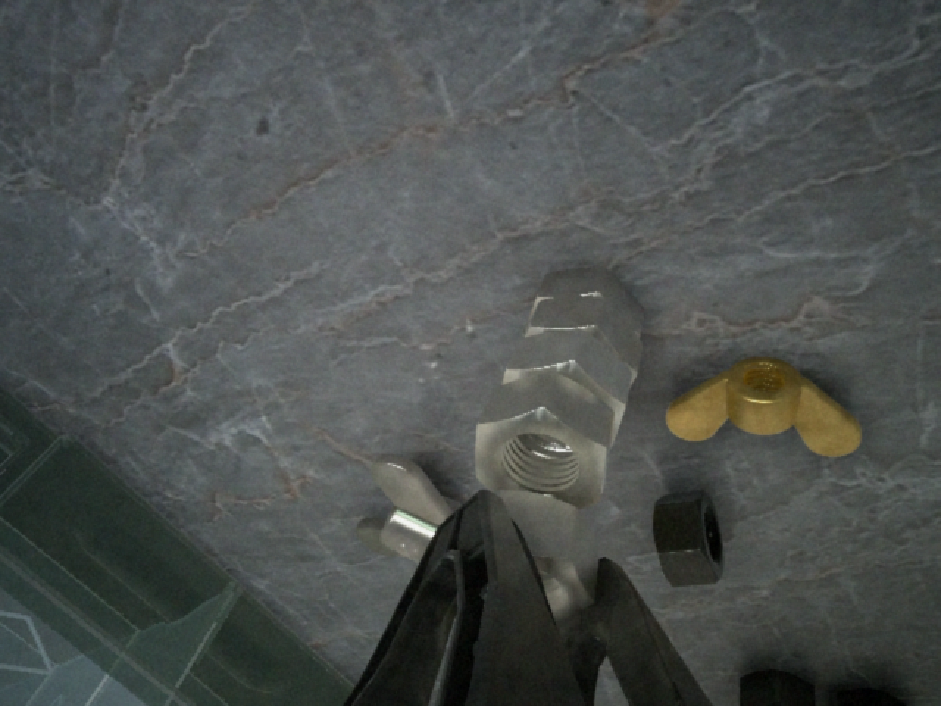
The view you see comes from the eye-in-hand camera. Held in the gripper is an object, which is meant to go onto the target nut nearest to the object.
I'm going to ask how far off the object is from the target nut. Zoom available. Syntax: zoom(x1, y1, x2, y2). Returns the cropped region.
zoom(370, 340, 700, 670)
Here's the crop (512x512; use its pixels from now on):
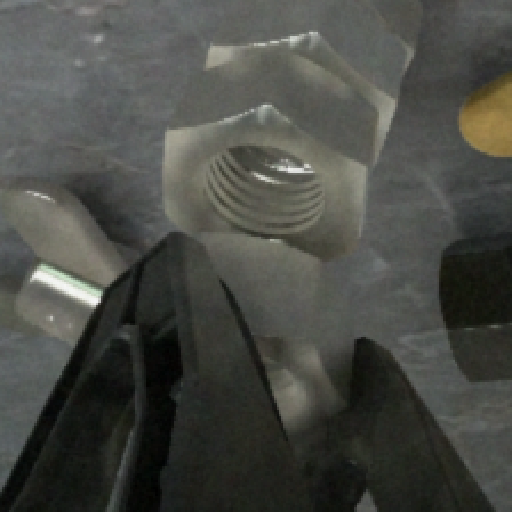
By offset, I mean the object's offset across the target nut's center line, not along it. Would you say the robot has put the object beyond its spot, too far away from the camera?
Yes
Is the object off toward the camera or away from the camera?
away from the camera
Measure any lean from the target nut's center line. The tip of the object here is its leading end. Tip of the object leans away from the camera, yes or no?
No
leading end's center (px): [246, 291]
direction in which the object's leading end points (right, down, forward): [0.19, -0.70, 0.69]
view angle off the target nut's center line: 44.4 degrees
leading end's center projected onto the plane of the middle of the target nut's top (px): [252, 268]
